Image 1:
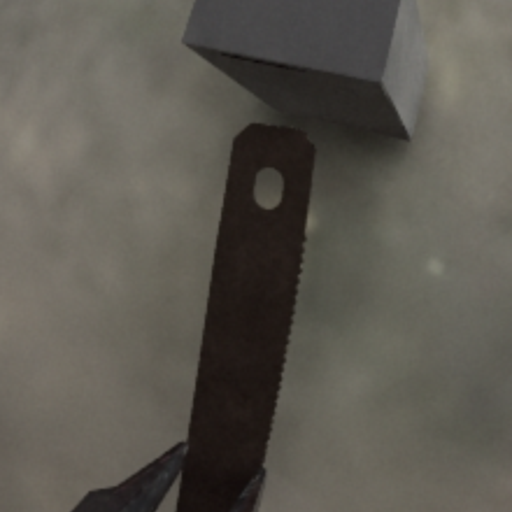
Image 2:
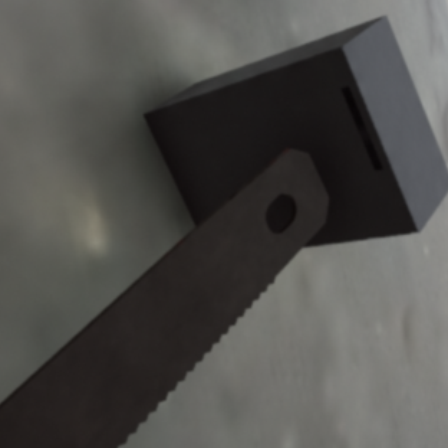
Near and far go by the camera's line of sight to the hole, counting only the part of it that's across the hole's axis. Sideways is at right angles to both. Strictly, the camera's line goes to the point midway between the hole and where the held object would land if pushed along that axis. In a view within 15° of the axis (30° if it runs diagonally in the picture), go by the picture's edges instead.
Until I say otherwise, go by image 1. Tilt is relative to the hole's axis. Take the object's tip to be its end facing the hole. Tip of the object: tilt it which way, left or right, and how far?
10° to the right
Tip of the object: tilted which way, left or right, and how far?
10° to the left
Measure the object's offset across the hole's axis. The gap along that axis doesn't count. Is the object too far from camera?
Yes
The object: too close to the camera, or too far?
Too far
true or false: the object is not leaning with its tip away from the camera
true
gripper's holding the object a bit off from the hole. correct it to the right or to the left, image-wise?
to the left
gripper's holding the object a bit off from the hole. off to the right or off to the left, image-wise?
to the right
